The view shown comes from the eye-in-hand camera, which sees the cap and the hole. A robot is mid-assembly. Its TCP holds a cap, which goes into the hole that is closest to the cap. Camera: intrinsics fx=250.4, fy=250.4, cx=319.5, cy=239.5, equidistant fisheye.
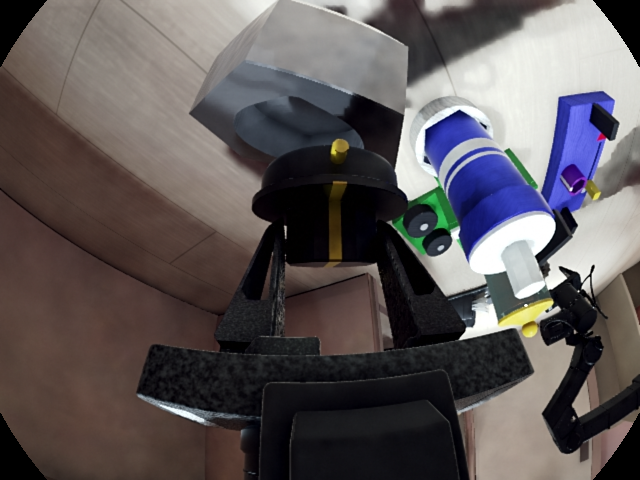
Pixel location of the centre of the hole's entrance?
[297, 139]

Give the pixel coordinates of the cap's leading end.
[329, 176]

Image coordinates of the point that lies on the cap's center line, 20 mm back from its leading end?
[330, 213]

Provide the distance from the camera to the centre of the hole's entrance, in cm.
15.4 cm

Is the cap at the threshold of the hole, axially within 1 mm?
no

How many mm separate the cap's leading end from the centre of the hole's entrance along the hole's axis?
23.1 mm

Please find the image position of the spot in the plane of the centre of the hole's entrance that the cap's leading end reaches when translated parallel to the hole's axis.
[337, 138]

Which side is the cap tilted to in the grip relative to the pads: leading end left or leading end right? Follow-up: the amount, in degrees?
right, 1°

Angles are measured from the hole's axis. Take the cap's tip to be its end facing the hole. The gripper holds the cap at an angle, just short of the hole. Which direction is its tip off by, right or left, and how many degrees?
Left, 11 degrees

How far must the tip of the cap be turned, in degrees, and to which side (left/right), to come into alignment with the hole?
11 degrees, right

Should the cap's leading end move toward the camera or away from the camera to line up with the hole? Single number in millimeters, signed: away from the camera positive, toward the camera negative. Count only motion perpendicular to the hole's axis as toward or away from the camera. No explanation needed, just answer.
13.1

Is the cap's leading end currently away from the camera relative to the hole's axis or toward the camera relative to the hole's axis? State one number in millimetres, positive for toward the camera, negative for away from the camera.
13.1

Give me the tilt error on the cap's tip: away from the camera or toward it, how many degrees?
Away from the camera, 7°

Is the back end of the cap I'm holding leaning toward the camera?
Yes.
